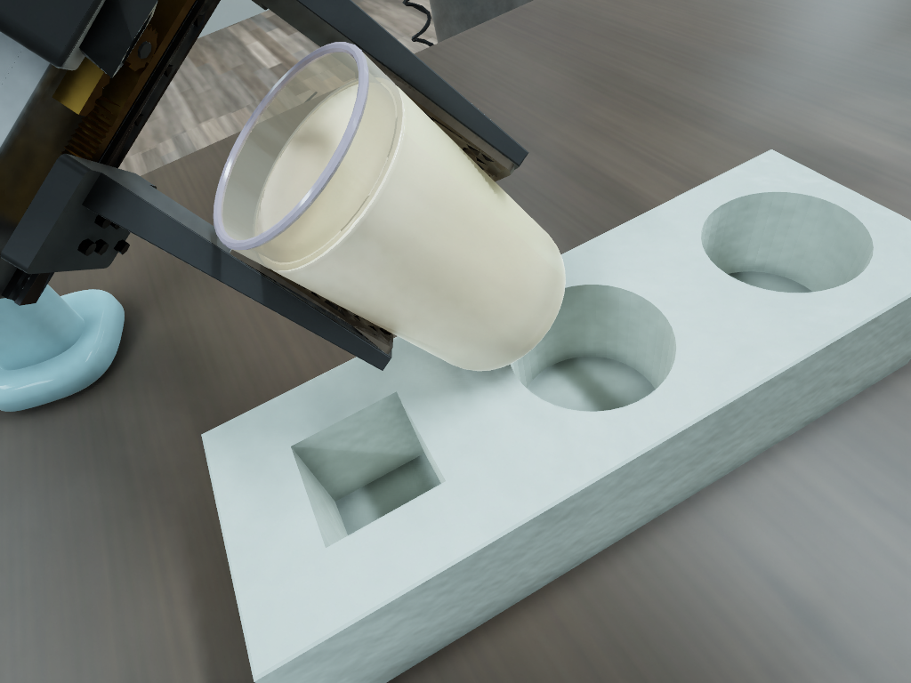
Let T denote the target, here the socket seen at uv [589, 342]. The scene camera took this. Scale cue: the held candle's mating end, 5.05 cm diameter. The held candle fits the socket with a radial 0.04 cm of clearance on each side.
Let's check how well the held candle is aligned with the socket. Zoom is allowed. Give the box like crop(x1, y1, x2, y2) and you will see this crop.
crop(150, 0, 710, 560)
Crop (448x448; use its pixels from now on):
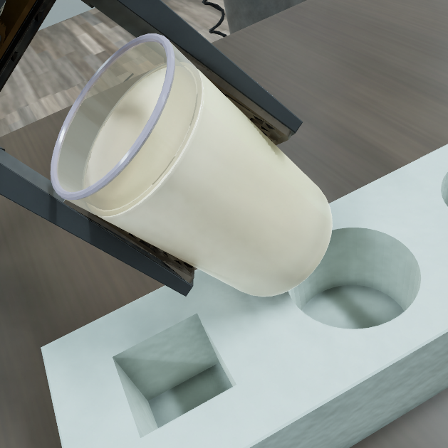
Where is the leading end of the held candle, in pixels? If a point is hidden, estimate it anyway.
(278, 239)
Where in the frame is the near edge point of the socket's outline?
(360, 328)
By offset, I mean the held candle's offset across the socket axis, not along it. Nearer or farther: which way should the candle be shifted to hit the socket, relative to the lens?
Nearer
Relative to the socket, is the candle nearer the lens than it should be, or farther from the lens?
Farther
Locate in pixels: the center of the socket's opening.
(351, 273)
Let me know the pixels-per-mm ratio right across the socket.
2.6
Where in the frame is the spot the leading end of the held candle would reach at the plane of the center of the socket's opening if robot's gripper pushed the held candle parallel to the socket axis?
(281, 258)
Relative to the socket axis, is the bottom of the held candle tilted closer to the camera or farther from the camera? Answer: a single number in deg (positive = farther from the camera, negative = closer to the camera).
13
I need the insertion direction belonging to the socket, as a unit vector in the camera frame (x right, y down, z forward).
[0.18, 0.64, 0.75]
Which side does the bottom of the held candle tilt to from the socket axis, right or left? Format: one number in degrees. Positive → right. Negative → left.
27
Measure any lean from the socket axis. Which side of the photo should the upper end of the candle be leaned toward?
The right.
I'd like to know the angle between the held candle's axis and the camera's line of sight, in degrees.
44°
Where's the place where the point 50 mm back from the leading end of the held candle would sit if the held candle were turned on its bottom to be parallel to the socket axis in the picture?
(258, 130)
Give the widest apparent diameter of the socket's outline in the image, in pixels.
134 px
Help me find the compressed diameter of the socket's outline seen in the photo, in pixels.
101 px
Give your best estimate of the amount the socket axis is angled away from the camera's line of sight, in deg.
40°
